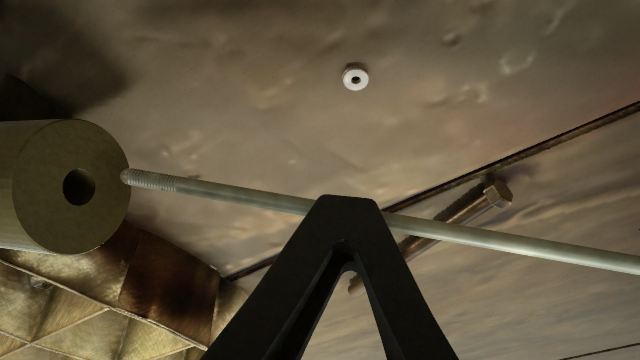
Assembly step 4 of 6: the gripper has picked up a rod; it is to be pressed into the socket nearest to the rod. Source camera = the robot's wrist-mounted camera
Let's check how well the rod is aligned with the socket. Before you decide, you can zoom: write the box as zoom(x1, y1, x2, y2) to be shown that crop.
zoom(0, 60, 200, 260)
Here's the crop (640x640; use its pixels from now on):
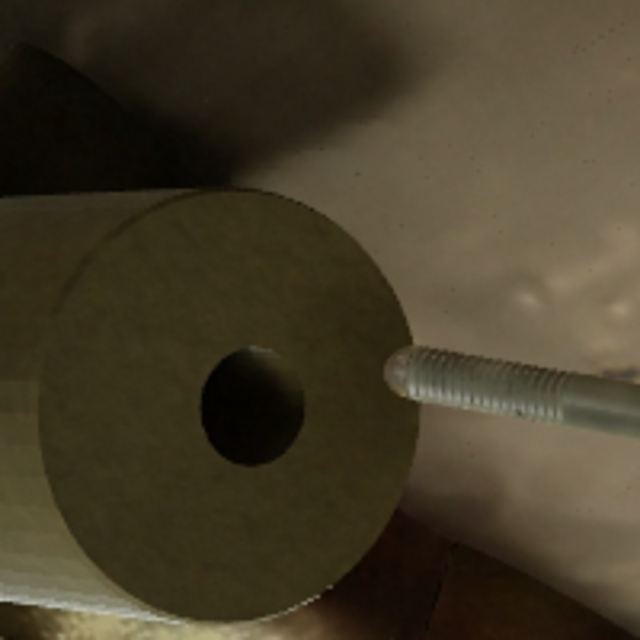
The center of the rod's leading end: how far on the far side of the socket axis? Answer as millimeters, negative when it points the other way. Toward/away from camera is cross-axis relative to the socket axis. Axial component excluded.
2.6
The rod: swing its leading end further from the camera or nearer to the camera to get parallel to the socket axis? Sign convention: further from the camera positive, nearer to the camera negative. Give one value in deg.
20
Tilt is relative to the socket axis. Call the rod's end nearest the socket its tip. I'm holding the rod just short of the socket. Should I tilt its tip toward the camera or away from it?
Away from the camera.
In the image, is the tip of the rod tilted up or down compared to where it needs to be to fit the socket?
up
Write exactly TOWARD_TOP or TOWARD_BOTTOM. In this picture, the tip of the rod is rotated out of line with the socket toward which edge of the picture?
TOWARD_TOP
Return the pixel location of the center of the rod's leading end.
(391,368)
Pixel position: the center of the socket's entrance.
(254,407)
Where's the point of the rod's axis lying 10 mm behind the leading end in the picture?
(504,388)
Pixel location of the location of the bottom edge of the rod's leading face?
(387,393)
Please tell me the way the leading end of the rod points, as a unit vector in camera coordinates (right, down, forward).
[-0.98, -0.17, 0.08]
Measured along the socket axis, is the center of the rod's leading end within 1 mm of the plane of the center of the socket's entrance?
No
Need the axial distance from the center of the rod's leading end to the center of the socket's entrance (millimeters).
13.0 mm
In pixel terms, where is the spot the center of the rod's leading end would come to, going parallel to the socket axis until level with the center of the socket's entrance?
(282,365)
